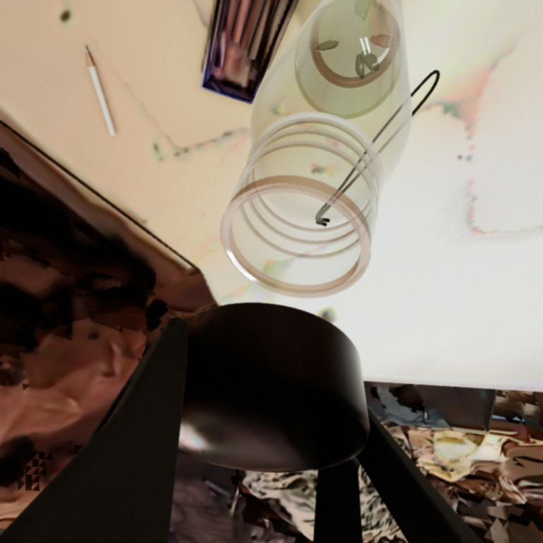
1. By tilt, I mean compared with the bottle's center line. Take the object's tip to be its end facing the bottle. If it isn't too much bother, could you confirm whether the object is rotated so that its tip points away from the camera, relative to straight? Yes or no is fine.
Yes
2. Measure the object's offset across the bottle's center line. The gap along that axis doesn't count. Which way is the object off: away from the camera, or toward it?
away
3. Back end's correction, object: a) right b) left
b
